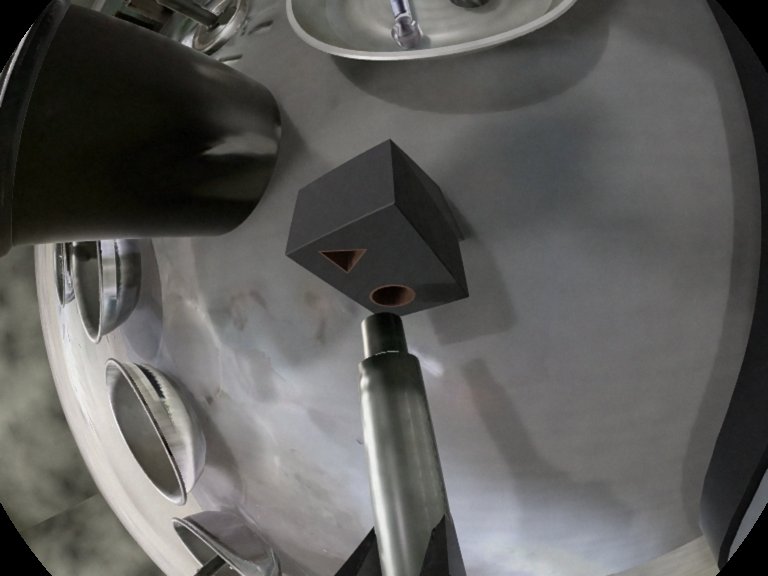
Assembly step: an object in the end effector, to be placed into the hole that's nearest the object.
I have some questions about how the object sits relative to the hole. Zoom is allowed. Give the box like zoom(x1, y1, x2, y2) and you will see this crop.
zoom(230, 230, 510, 510)
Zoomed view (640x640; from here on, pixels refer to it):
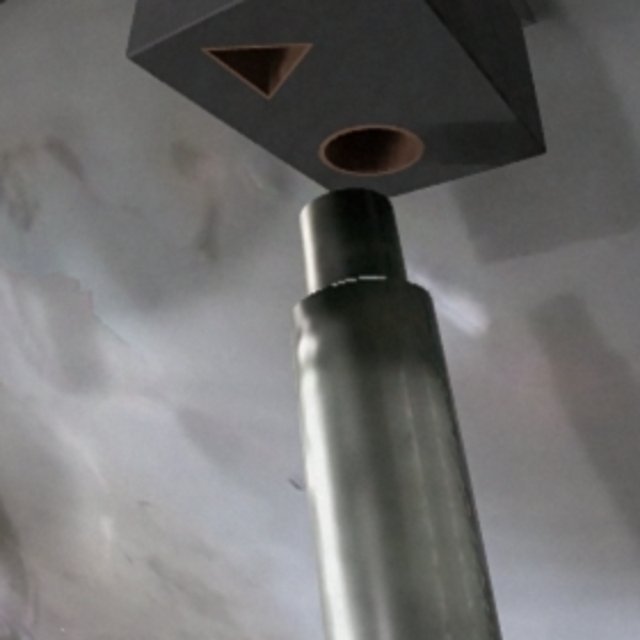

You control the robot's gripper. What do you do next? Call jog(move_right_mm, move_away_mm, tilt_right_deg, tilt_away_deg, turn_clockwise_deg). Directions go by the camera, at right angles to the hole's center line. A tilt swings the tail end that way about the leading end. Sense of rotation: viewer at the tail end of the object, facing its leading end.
jog(4.8, 1.5, -6, 11, 0)
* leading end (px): [346, 216]
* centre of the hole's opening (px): [371, 151]
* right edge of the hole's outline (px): [418, 150]
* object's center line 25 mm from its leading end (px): [367, 348]
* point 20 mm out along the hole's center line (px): [376, 254]
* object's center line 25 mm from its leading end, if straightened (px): [350, 358]
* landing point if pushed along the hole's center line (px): [345, 149]
